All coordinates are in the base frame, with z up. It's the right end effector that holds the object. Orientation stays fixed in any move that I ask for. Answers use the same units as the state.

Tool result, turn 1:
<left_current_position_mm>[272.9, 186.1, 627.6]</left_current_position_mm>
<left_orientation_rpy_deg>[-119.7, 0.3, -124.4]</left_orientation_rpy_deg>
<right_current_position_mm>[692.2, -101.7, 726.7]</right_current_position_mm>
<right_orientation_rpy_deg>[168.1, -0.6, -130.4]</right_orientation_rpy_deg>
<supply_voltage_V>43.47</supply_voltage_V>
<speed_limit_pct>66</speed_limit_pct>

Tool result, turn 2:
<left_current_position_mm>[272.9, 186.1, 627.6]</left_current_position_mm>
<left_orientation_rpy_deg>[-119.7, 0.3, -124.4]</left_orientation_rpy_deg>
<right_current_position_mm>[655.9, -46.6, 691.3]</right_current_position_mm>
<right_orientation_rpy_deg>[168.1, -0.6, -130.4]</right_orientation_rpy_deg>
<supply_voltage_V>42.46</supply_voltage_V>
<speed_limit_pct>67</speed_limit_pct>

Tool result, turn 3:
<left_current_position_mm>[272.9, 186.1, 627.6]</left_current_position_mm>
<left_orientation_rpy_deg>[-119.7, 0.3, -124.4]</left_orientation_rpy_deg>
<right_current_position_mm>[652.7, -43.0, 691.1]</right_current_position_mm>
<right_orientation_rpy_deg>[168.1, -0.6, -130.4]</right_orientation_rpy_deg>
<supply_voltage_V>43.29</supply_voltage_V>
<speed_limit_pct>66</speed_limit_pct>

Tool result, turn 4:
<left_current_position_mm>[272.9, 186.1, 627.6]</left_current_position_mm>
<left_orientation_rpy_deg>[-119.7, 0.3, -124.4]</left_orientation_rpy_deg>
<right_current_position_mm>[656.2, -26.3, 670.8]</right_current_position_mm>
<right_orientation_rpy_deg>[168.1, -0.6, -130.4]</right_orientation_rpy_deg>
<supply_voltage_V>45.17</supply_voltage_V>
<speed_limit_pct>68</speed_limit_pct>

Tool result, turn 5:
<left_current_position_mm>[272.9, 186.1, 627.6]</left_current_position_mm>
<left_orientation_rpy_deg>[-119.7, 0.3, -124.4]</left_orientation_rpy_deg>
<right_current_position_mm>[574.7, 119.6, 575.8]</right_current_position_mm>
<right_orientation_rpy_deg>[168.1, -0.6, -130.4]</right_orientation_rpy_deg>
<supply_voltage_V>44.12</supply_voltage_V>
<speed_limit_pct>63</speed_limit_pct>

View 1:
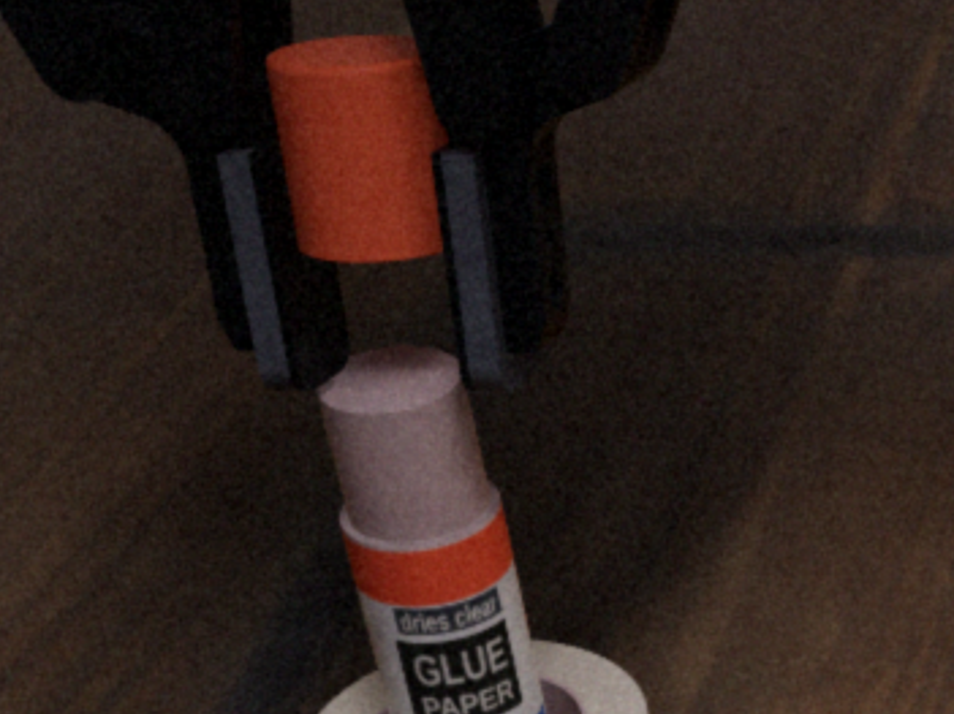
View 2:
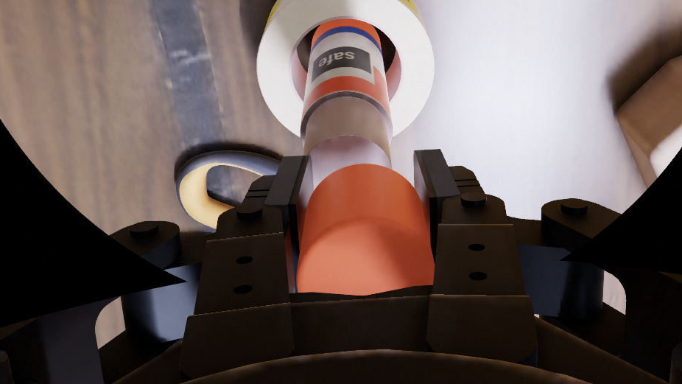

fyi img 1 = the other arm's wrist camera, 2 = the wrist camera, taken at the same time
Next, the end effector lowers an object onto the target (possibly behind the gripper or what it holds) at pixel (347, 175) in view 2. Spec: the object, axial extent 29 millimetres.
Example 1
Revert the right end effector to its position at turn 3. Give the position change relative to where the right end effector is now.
[78.0, -162.6, 115.3]

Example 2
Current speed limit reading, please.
63%
